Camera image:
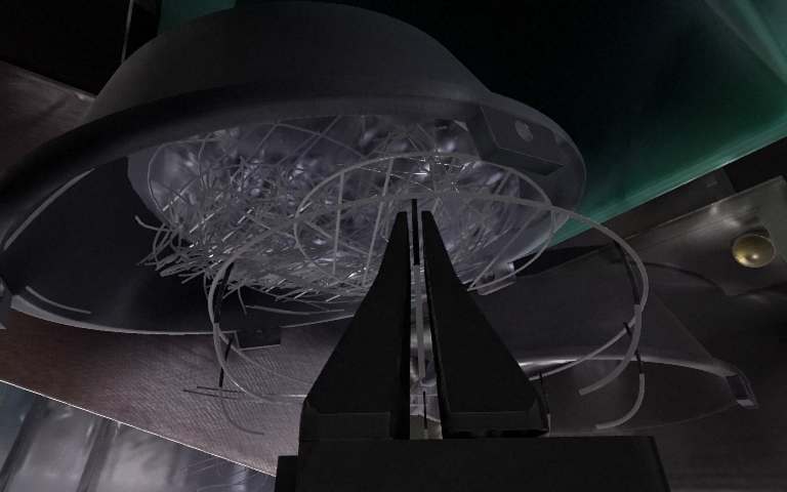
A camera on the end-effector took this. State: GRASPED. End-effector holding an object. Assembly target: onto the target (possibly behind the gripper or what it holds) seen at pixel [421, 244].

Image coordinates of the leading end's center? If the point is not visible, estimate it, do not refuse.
[420, 332]
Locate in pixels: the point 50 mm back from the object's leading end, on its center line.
[424, 417]
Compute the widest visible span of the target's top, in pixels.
261 px
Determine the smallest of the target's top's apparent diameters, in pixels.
141 px
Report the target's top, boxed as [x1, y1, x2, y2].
[294, 154, 554, 295]
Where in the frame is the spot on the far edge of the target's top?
[422, 296]
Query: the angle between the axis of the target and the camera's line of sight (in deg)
59°
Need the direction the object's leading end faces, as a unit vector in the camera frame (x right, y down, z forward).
[0.00, -0.80, 0.60]
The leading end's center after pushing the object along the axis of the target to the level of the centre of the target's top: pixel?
[418, 235]
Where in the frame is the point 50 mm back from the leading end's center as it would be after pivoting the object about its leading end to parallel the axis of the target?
[422, 419]
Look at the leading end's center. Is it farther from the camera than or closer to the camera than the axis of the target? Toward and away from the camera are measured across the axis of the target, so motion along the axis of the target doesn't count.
Closer
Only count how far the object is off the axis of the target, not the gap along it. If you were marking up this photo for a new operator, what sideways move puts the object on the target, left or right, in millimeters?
Right, 2.1 mm
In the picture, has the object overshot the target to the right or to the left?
It has overshot to the left.
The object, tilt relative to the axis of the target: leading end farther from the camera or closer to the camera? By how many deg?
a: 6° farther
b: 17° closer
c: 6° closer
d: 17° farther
a
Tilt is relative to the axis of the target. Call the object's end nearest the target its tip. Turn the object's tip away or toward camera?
toward
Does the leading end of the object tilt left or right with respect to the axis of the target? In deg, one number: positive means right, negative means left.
-1
